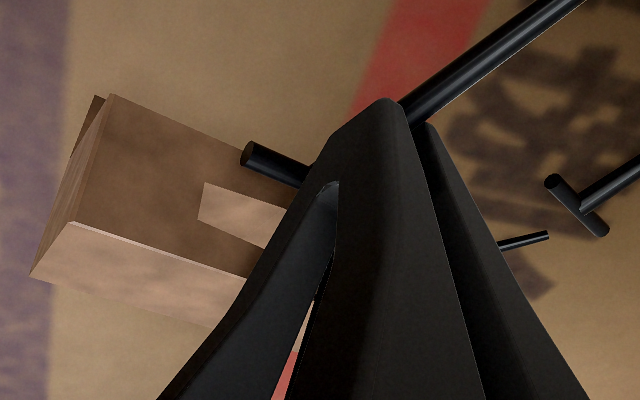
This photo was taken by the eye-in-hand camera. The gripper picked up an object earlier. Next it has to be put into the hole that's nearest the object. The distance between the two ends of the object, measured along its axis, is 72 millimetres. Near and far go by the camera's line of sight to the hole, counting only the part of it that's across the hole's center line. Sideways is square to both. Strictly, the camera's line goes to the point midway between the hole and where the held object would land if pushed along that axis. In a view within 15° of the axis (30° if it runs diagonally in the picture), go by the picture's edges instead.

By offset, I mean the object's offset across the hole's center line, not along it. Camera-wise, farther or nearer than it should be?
Farther
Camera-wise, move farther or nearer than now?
Nearer
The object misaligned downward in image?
No
